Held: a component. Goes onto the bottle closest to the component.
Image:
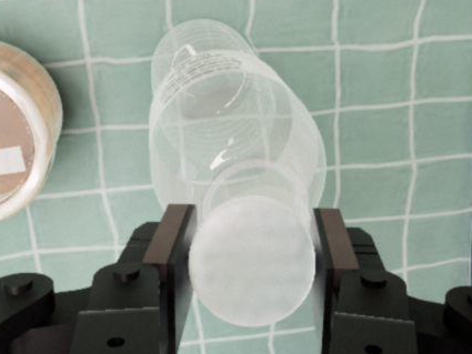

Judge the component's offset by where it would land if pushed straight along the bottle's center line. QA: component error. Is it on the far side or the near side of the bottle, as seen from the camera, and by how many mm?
Far side, 1 mm
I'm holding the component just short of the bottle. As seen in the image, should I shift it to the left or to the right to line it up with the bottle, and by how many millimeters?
To the right, 5 mm
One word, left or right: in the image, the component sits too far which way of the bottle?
left
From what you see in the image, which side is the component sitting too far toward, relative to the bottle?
The left
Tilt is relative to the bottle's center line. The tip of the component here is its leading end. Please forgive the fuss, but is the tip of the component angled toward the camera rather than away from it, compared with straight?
No
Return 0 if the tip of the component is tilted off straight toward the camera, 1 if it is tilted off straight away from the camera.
1
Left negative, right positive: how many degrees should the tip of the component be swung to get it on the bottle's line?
-2.9°
